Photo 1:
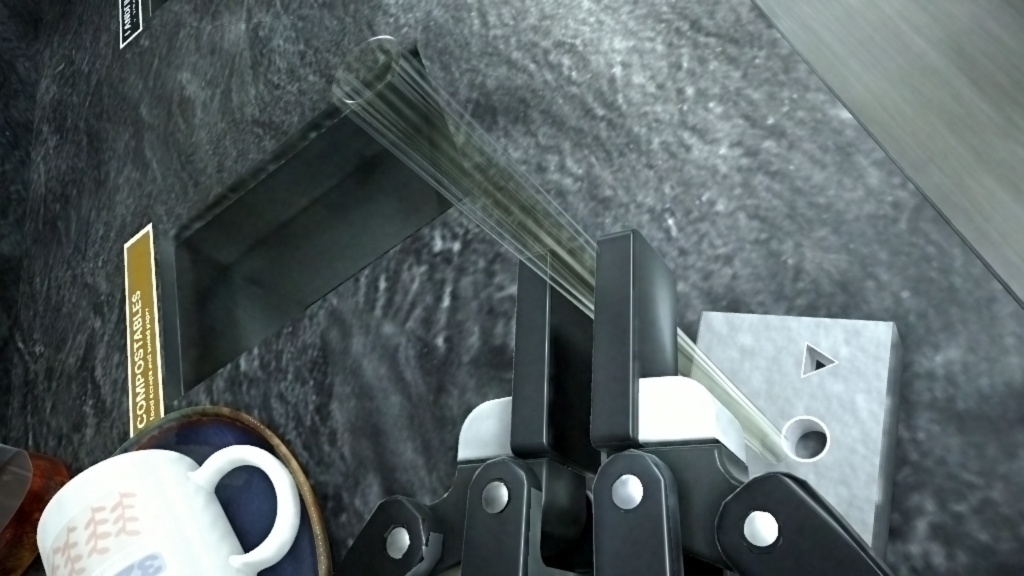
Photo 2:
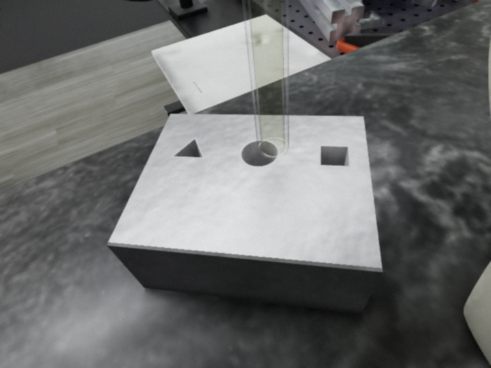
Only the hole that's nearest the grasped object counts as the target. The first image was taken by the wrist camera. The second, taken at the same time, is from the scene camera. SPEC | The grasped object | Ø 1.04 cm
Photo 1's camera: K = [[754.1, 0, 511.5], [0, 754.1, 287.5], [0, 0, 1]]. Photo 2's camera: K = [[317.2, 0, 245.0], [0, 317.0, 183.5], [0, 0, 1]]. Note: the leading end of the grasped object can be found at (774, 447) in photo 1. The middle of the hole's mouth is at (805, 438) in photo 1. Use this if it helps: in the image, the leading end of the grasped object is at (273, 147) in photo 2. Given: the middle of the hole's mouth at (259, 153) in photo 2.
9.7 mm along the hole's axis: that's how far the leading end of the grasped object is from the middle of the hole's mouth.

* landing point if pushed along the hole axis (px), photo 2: (274, 167)

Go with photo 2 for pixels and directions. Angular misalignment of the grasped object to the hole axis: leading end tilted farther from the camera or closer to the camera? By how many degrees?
0 degrees
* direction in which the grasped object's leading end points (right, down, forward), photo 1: [0.50, 0.38, 0.78]
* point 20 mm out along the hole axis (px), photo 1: (792, 424)
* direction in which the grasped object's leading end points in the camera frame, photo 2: [0.11, 0.64, 0.76]

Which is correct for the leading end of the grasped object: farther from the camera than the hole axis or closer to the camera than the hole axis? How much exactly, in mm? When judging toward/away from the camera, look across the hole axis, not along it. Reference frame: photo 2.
closer, 8.0 mm

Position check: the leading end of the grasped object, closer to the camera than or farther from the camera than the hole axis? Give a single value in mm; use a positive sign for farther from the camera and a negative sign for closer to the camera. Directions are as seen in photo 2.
-8.0
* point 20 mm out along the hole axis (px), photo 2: (255, 109)

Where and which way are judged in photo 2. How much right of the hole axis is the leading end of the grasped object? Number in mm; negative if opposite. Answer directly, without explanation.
+5.0
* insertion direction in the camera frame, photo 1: [0.50, 0.38, 0.78]
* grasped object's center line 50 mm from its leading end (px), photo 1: (731, 408)
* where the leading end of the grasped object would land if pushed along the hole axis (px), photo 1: (780, 453)

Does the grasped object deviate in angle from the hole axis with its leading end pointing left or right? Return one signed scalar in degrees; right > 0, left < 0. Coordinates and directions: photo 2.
0
